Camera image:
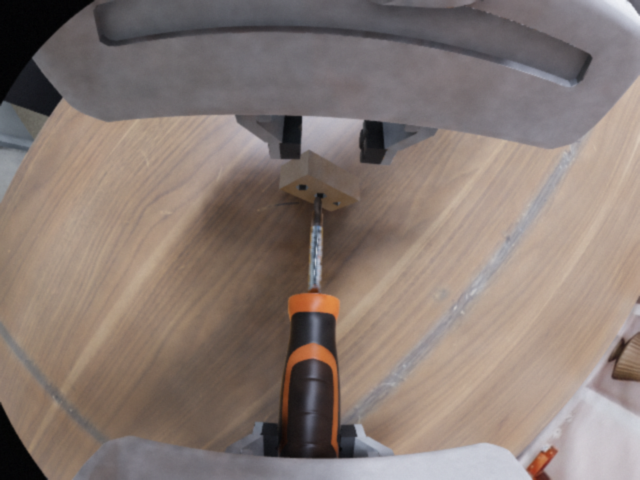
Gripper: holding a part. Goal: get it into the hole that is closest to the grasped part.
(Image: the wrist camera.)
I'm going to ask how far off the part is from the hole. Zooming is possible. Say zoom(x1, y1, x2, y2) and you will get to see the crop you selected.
zoom(270, 150, 370, 250)
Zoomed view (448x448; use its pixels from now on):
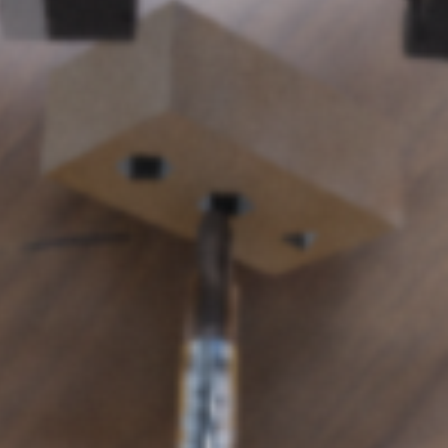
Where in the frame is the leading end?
[215, 210]
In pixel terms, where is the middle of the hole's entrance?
[225, 205]
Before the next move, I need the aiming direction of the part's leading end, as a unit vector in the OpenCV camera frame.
[0.03, -0.92, 0.39]
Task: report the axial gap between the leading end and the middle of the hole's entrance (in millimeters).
1.8
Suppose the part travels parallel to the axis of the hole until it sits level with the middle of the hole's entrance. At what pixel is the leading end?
[215, 200]
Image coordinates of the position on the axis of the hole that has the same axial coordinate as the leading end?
[225, 215]
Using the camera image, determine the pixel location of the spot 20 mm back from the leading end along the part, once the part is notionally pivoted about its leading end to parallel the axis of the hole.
[212, 327]
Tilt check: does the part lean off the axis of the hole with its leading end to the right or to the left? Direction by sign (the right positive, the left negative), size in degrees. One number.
0
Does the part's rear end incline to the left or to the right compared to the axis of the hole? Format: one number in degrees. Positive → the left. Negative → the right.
0
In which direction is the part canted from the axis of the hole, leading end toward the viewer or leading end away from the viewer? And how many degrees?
4 deg away
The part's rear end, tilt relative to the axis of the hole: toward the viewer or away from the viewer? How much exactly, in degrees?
4 deg toward
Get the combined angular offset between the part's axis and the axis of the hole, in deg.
4
